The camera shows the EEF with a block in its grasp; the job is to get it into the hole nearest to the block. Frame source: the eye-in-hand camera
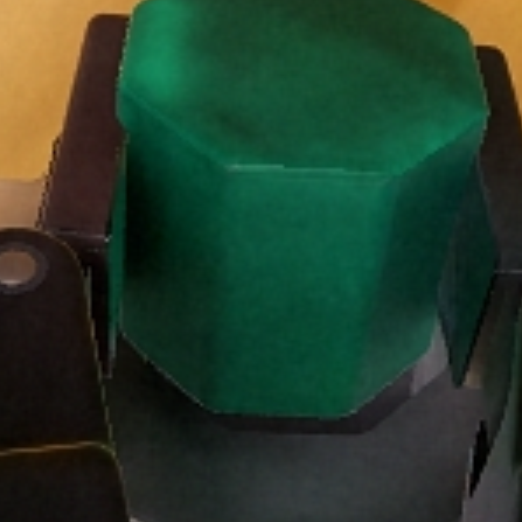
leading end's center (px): (275, 299)
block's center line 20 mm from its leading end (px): (289, 179)
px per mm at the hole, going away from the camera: 5.6
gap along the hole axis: 4 mm
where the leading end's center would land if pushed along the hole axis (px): (273, 321)
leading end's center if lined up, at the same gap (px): (294, 292)
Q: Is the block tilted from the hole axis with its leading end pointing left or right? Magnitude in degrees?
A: 1 deg left
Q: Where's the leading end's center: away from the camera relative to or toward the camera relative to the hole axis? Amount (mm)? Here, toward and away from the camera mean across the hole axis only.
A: 2 mm toward
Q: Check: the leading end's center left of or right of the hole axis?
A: left
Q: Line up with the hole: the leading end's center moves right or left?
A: right
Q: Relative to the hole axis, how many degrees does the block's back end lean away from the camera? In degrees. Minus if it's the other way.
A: -1
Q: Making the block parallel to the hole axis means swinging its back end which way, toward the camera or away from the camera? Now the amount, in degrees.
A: 1 deg away
